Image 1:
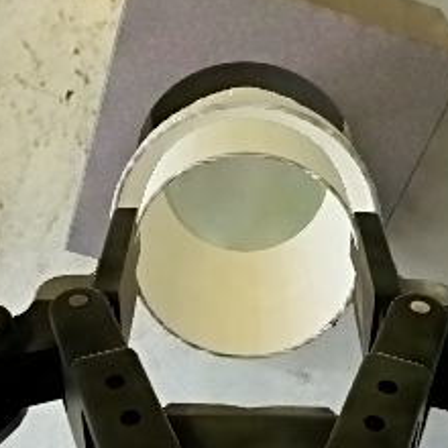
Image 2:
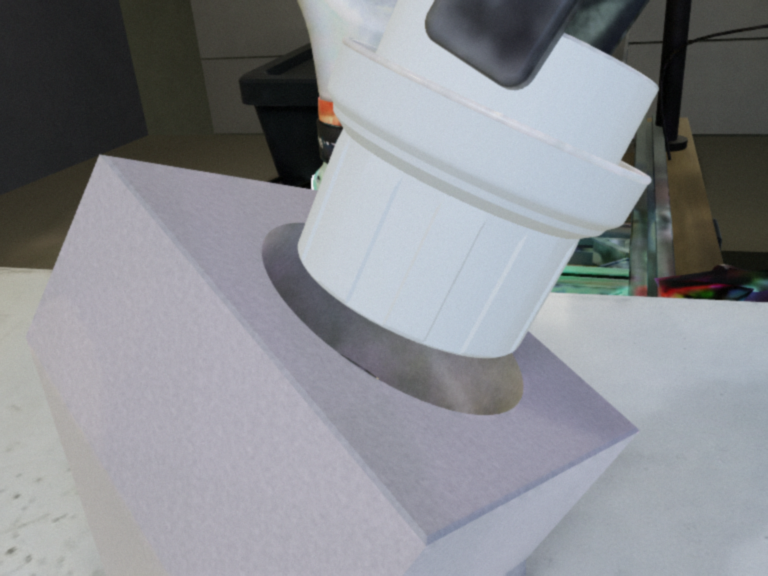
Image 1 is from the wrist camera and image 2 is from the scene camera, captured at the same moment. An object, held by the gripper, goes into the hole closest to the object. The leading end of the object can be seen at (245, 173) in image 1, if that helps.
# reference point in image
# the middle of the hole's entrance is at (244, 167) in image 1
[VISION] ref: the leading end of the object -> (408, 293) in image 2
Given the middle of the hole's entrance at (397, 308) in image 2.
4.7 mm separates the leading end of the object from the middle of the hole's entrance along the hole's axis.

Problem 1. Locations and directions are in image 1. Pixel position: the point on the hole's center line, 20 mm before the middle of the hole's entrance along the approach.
(242, 196)
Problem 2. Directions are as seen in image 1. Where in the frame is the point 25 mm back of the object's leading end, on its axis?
(245, 202)
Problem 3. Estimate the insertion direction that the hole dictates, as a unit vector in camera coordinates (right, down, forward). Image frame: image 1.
[0.06, -0.53, 0.84]
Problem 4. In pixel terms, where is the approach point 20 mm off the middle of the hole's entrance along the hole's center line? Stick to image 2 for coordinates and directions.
(440, 242)
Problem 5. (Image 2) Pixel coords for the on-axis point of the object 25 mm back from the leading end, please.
(452, 200)
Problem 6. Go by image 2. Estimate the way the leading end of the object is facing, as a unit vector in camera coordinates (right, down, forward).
[-0.40, 0.86, 0.32]
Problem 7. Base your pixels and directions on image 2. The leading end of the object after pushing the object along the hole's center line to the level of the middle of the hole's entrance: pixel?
(398, 308)
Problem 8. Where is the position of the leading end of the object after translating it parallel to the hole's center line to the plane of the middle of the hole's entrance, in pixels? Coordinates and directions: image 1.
(245, 167)
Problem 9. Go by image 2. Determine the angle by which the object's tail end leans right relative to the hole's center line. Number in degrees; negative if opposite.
-7
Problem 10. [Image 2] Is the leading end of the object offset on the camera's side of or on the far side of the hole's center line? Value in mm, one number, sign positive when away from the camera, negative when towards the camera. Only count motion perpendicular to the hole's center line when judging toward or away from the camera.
0.3
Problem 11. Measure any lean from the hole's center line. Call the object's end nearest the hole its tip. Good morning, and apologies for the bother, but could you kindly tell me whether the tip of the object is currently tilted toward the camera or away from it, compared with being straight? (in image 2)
Toward
